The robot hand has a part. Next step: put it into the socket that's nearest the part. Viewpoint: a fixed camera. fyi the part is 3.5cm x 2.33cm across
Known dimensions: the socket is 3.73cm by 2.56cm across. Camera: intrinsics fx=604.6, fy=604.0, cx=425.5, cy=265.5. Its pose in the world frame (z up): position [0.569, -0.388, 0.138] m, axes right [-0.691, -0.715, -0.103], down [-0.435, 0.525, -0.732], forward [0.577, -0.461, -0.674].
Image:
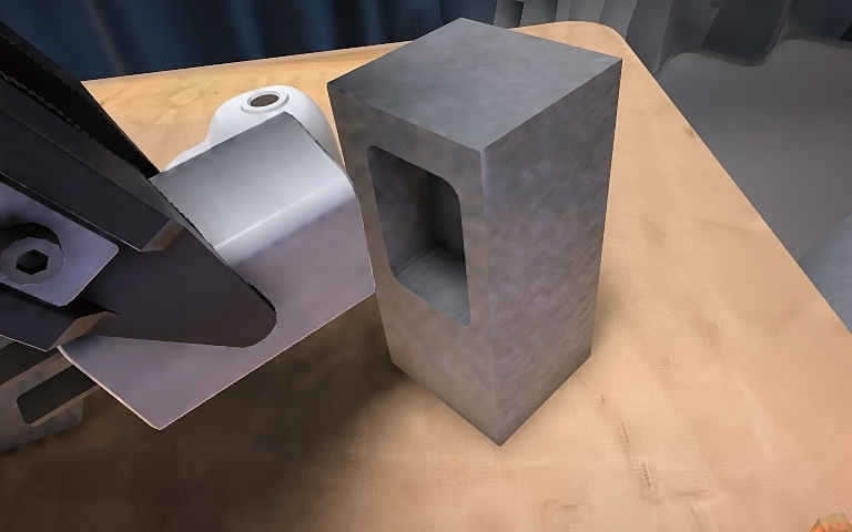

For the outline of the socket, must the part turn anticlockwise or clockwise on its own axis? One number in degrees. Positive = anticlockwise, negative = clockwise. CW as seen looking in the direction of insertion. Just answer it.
14

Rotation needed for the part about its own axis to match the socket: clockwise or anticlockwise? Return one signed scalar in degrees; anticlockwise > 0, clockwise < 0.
14

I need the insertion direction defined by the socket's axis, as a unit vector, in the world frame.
[0.00, -1.00, 0.00]

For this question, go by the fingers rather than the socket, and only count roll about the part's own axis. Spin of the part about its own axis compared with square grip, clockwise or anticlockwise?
clockwise

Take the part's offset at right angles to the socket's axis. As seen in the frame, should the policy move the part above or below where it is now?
Below

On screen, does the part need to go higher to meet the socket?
No

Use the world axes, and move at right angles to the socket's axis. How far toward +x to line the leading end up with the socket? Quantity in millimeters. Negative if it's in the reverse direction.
-8

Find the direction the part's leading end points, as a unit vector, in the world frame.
[-0.15, -0.98, 0.09]

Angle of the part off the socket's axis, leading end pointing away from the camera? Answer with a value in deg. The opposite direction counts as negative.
-10

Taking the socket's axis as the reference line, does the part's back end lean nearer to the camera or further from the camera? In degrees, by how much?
further, 10°
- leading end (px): [336, 206]
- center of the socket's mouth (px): [419, 239]
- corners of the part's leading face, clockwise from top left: [284, 100], [359, 181], [380, 296], [320, 224]
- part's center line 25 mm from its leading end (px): [215, 276]
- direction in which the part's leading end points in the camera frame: [0.80, -0.52, 0.31]
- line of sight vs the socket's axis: 62°

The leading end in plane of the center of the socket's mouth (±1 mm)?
no
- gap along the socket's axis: 12 mm
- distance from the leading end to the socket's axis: 14 mm
